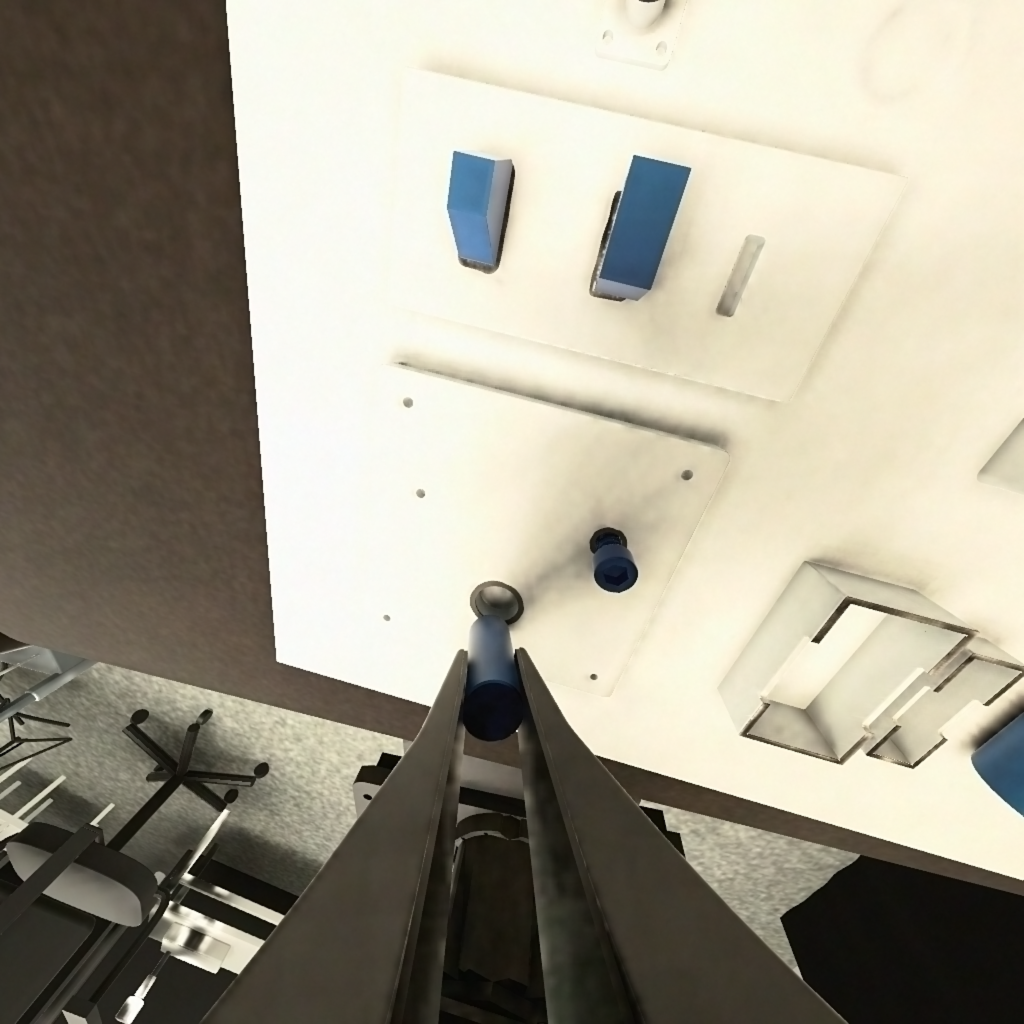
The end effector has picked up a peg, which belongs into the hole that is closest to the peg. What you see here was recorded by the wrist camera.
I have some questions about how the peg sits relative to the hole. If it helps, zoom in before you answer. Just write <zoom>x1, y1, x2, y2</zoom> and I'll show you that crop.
<zoom>290, 500, 620, 830</zoom>
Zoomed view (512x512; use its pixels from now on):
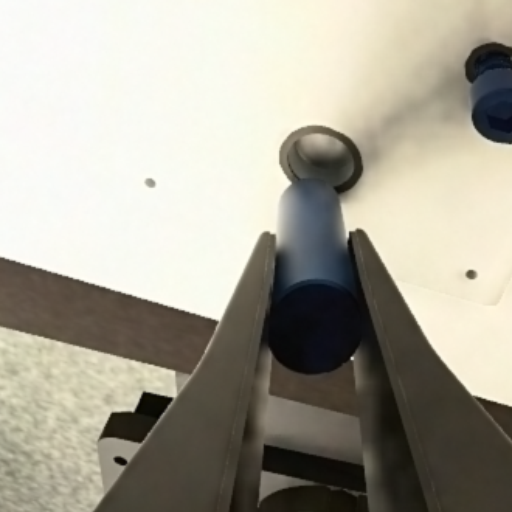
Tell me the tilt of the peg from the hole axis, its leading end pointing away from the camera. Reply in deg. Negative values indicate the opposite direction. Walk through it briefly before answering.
If it were straight, the peg would be seen about 44° from end-on
It's seen about 21° from end-on
Its back end leans 44 - 21 = 23° closer to the camera, so its leading end points farther from the camera
Final answer: 23
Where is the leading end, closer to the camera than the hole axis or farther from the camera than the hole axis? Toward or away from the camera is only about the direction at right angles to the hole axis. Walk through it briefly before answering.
Leading end at [309, 208], hole at [320, 162]
Gap along the axis ≈ 5.0 mm
Pushed straight in, it lands at [313, 194]
Its miss has a component of 33.0 px farther from the camera
Scale that way ≈ 3.08 px/mm
Offset = 33.0 / 3.08 = 10.7 mm
Final answer: Farther
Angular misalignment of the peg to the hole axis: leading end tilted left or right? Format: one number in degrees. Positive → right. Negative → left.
-7
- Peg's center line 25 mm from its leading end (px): [311, 254]
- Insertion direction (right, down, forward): [0.14, -0.39, 0.91]
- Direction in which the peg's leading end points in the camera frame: [-0.08, -0.04, 1.00]
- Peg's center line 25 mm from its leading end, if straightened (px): [285, 292]
